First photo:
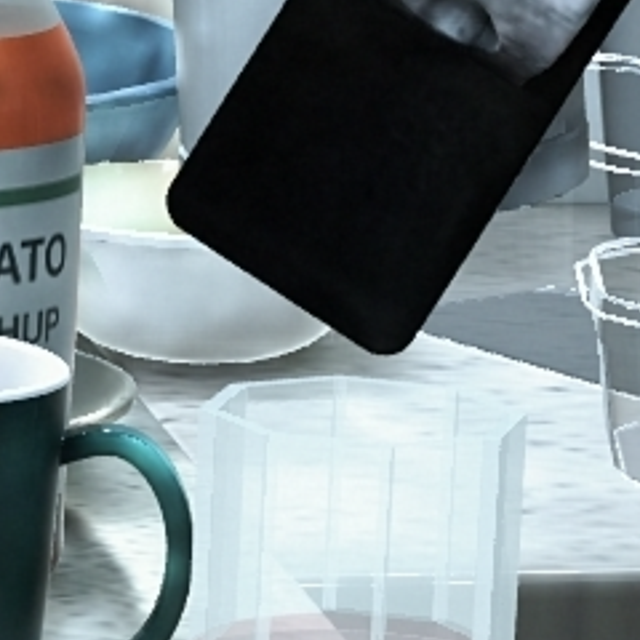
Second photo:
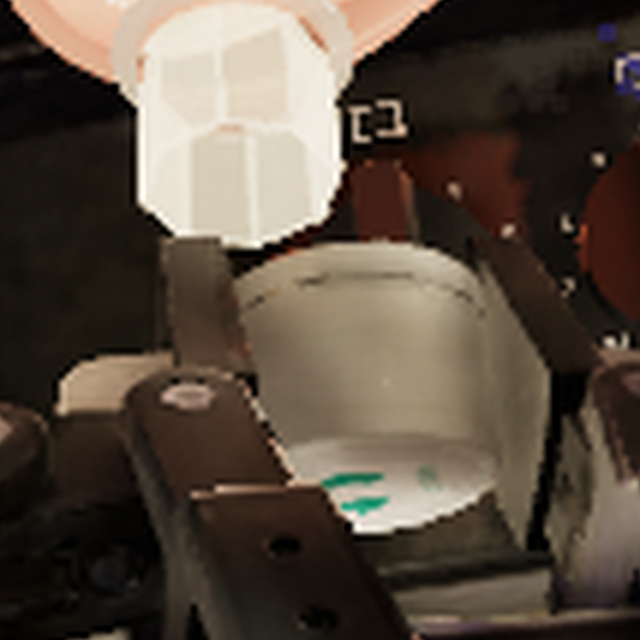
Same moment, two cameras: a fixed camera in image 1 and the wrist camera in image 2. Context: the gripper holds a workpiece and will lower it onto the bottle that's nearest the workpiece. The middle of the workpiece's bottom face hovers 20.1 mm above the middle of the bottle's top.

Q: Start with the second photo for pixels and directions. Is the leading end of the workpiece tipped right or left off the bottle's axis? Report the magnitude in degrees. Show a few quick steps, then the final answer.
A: Leading end at (348, 308)
20 mm back along its center line: (364, 464)
If it were straight, that would be at (362, 457)
The difference has a component of 2.3 px right
At about 9.09 px/mm, that's 2.3 / 9.09 = 0.3 mm
Its rear end leans asin(0.3 / 20) = 1° that way, so its leading end points left
Final answer: left, 1°
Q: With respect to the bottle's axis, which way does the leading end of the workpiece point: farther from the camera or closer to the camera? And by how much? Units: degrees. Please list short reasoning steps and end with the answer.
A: Leading end at (348, 308)
20 mm back along its center line: (364, 464)
If it were straight, that would be at (362, 457)
The difference has a component of 8.3 px farther from the camera
At about 4.22 px/mm, that's 8.3 / 4.22 = 2.0 mm
Its rear end leans asin(2.0 / 20) = 6° that way, so its leading end points closer to the camera
Final answer: closer, 6°
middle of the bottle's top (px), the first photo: (364, 408)
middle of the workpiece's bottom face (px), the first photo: (386, 188)
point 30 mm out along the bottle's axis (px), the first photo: (379, 34)
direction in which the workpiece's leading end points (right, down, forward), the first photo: [0.06, 0.96, 0.26]
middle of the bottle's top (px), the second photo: (238, 186)
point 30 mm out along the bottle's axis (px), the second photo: (248, 389)
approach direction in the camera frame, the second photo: [0.03, -0.76, 0.65]
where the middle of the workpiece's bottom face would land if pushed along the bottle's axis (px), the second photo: (334, 176)
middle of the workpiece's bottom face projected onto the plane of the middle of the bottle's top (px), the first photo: (376, 443)
